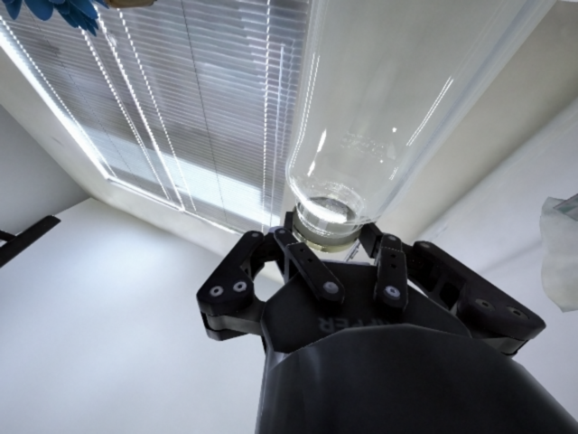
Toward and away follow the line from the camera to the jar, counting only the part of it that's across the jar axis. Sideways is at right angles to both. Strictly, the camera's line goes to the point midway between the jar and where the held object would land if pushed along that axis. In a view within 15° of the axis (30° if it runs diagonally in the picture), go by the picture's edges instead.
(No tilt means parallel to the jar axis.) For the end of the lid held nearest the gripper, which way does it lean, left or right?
right
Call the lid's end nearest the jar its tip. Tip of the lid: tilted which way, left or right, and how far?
4° to the left
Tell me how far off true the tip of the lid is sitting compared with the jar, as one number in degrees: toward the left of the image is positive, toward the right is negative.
4°
